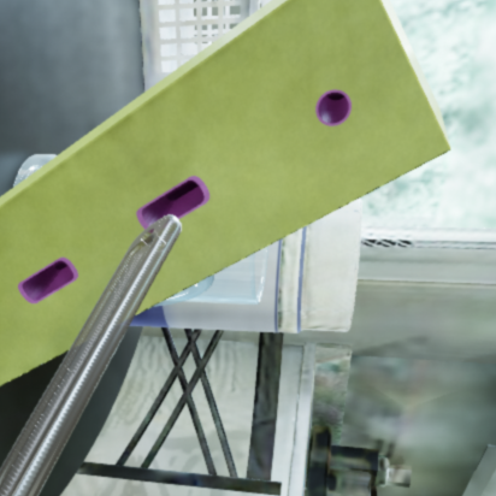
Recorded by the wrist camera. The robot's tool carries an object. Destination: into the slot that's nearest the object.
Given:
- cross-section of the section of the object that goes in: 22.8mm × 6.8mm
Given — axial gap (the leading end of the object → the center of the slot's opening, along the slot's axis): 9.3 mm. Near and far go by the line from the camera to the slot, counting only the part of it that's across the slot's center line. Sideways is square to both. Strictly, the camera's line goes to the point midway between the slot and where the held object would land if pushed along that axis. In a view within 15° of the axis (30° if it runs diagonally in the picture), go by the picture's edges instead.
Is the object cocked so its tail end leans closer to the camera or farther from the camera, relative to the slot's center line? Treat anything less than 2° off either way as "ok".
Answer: farther

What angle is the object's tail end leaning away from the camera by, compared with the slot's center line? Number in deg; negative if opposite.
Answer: +11

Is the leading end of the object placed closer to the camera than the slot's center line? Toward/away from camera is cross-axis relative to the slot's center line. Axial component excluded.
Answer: no

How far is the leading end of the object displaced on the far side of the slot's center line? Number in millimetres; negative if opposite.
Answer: +4.4

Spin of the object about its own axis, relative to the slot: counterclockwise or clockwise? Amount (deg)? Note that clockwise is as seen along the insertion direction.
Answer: 4° counterclockwise

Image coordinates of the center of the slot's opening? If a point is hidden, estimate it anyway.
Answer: (172, 205)

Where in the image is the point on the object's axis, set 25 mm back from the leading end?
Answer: (140, 263)

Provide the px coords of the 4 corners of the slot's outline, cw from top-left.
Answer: (138, 211), (193, 177), (207, 199), (152, 232)

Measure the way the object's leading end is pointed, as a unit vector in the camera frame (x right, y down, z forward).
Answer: [0.33, -0.69, 0.64]

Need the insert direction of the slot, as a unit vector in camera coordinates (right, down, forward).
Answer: [0.25, -0.58, 0.77]

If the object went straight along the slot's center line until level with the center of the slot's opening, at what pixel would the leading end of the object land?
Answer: (168, 216)
